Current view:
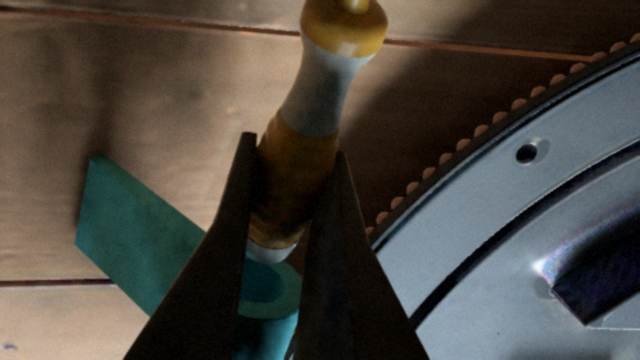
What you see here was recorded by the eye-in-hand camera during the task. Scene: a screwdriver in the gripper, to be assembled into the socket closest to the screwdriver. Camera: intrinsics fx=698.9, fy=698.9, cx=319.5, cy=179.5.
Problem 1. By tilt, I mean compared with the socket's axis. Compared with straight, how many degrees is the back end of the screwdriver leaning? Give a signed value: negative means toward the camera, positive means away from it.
-19°
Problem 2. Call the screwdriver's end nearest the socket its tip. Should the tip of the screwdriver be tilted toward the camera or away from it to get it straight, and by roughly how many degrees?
Toward the camera, 19°
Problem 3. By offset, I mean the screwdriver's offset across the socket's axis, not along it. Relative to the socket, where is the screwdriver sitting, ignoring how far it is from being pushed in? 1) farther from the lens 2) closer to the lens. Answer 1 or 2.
1
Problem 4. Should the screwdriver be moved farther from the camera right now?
No
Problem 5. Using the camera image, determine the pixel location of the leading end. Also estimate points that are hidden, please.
[263, 246]
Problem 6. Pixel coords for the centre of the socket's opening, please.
[250, 279]
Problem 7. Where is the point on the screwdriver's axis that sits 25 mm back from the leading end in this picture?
[285, 185]
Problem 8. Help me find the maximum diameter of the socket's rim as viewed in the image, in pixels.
71 px
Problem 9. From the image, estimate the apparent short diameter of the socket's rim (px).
42 px
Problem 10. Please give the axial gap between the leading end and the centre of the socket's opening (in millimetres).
9.6 mm
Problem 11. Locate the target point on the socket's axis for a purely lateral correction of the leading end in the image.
[260, 250]
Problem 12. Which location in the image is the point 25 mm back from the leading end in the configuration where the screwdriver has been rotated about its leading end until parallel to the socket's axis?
[290, 165]
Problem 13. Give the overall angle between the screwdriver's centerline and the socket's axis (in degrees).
19 deg
